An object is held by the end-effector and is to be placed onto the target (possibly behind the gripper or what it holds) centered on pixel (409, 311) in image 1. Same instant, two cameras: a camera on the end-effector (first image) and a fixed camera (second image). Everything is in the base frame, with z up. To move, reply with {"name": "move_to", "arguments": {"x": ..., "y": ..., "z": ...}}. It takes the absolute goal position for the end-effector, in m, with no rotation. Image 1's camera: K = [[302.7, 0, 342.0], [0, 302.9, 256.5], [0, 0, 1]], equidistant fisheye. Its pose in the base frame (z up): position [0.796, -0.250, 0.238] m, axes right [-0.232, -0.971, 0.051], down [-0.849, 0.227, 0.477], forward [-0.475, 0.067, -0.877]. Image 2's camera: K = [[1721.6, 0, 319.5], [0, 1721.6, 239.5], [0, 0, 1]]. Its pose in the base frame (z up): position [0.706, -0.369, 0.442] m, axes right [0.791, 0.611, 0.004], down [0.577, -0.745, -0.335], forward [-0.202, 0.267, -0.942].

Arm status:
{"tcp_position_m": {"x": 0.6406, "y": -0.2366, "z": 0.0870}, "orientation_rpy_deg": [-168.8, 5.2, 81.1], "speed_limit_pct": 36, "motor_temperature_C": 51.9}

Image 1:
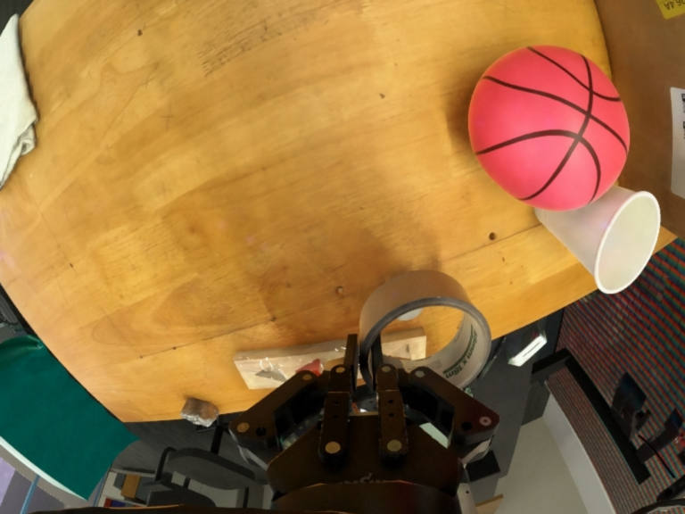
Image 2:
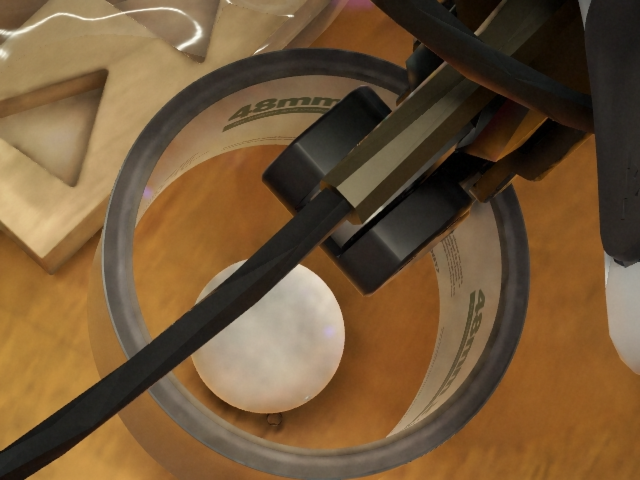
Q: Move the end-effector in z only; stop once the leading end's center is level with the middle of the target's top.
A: {"name": "move_to", "arguments": {"x": 0.6406, "y": -0.2366, "z": 0.0655}}

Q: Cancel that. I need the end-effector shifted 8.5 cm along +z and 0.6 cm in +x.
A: {"name": "move_to", "arguments": {"x": 0.6466, "y": -0.2366, "z": 0.1720}}
